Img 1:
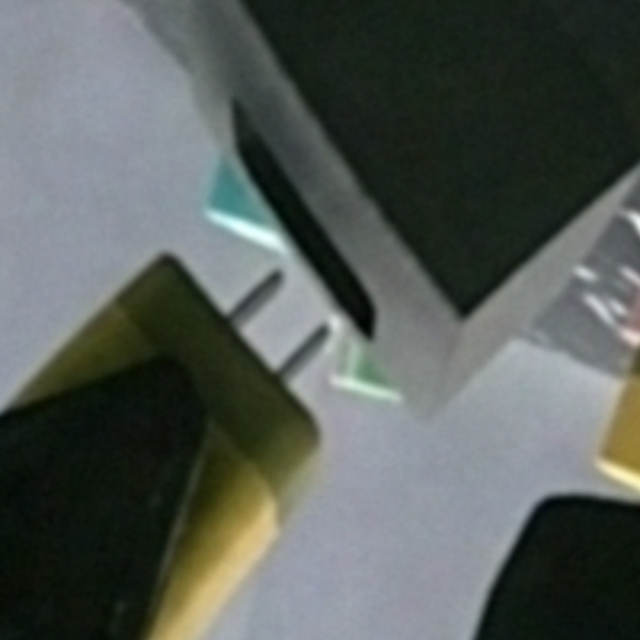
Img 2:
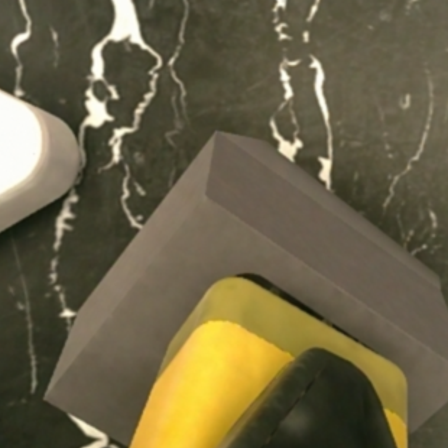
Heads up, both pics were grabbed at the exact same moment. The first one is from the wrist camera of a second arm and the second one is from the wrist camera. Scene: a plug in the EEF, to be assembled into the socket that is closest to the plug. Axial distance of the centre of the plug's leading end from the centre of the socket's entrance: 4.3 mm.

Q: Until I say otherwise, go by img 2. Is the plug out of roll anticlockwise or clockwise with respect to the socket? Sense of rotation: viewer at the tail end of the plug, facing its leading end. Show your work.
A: Across its leading end, its midline runs from [267, 292] to [325, 326]
Matched to the socket, that would run from [269, 290] to [323, 328]
So it's rolled about 6° anticlockwise
Final answer: anticlockwise

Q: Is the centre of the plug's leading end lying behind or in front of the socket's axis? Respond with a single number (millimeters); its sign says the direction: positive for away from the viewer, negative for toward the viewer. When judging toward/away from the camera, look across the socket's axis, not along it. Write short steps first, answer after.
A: Img 2: leading end at [296, 309], socket at [281, 357]
Img 1: leading end at [305, 302], socket at [298, 225]
Let g be the gap along the axis, d the offset away from img 2's camera, and s the offset to the right in img 2
s ≈ 3.5 mm
In img 2 it looks -9.6 mm out along the axis: 0.59 g + 0.81 d - 0.01 s = -9.6
In img 1 it looks 6.5 mm out along the axis: 0.98 g - 0.11 d + 0.17 s = 6.5
Solving: g = 4.3 mm, d = -15.0 mm
Final answer: -15.0

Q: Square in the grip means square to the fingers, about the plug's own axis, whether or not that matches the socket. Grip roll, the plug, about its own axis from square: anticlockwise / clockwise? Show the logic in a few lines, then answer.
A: Across its leading end, its midline runs from [267, 292] to [325, 326]
Square in the fingers, that would run from [269, 289] to [322, 329]
So it's rolled about 8° anticlockwise
Final answer: anticlockwise

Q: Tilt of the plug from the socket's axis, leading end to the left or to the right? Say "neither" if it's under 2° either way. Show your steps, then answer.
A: Leading end at [296, 309]
10 mm back along its center line: [290, 340]
If it were straight, that would be at [298, 337]
The difference has a component of 7.7 px to the left
At about 5.16 px/mm, that's 7.7 / 5.16 = 1.5 mm
Its tail end leans asin(1.5 / 10) = 9° that way, so its leading end points to the right
Final answer: right

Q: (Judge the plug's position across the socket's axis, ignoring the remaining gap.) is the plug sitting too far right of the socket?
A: yes

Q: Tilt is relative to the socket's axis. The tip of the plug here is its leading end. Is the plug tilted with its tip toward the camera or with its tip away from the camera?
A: It's tilted 5° with its tip toward the camera.

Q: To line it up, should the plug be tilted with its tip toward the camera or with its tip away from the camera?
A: Tilt it 5° with its tip away from the camera.

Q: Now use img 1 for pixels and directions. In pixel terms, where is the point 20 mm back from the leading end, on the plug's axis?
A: [228, 380]

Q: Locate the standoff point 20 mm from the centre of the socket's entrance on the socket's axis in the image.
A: [210, 304]

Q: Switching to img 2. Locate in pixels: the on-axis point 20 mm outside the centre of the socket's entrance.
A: [283, 417]

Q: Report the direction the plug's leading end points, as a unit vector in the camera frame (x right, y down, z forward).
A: [0.18, -0.55, 0.81]

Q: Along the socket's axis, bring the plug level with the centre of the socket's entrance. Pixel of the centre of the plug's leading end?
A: [295, 298]

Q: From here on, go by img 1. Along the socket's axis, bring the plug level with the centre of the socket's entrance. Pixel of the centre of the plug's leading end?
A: [322, 286]

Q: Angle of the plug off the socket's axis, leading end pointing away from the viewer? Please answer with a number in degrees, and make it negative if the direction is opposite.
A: +10
